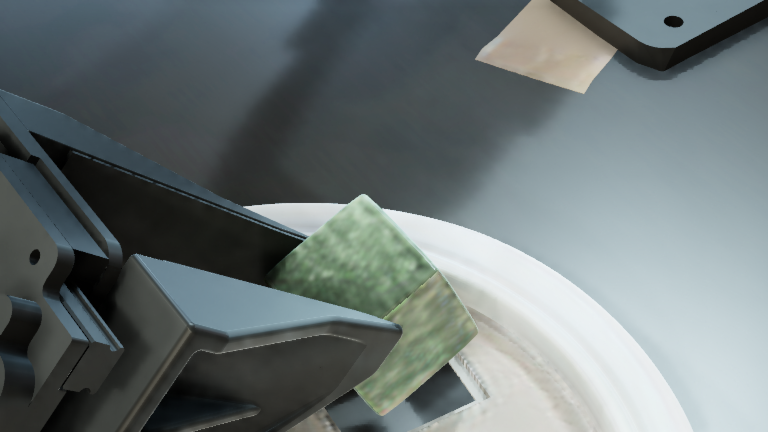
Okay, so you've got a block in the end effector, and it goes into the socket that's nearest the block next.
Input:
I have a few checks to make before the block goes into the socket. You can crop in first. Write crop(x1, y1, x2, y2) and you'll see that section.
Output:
crop(190, 32, 590, 432)
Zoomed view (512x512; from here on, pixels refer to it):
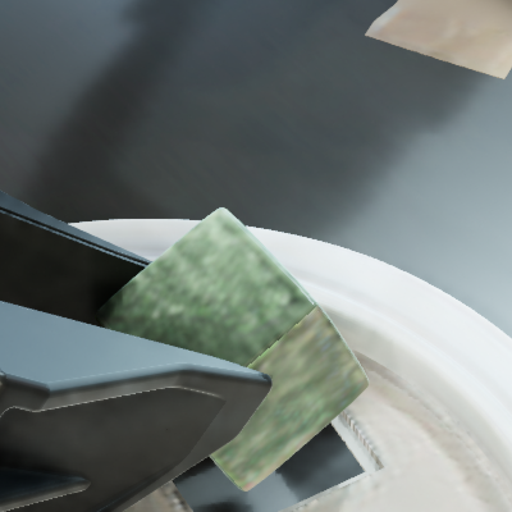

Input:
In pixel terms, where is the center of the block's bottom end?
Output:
(263, 388)

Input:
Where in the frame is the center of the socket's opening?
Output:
(251, 434)

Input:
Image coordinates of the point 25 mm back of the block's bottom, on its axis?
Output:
(211, 320)

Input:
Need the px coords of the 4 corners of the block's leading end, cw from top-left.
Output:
(155, 391), (278, 285), (376, 386), (246, 498)

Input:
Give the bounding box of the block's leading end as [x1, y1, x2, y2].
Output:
[155, 285, 376, 498]

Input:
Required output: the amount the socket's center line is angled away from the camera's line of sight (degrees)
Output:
39°

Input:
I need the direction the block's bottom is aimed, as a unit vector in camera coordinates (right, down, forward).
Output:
[0.35, 0.52, 0.78]

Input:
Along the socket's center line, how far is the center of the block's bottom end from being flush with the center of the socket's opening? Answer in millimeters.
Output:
9.2 mm

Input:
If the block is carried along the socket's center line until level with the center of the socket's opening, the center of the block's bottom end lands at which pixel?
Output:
(264, 421)

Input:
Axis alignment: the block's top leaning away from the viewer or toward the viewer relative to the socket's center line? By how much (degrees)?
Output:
Toward, 12°

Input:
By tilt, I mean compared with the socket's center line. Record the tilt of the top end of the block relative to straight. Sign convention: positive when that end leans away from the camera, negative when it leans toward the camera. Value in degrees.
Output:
-12°

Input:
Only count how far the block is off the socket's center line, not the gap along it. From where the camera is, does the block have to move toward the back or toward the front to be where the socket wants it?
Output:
front

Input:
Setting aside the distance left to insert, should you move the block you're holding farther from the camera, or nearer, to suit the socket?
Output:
Nearer

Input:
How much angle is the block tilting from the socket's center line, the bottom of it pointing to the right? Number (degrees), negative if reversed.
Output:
19

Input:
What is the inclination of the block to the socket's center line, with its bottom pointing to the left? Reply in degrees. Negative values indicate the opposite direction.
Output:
-19

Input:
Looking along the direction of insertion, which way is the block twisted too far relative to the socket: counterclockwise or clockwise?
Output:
counterclockwise

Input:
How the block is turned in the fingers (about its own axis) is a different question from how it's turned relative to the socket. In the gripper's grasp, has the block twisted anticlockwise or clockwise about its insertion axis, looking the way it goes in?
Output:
Clockwise

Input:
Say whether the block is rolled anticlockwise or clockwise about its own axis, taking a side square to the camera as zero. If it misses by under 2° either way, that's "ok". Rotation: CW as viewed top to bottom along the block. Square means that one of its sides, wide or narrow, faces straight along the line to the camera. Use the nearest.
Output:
Anticlockwise
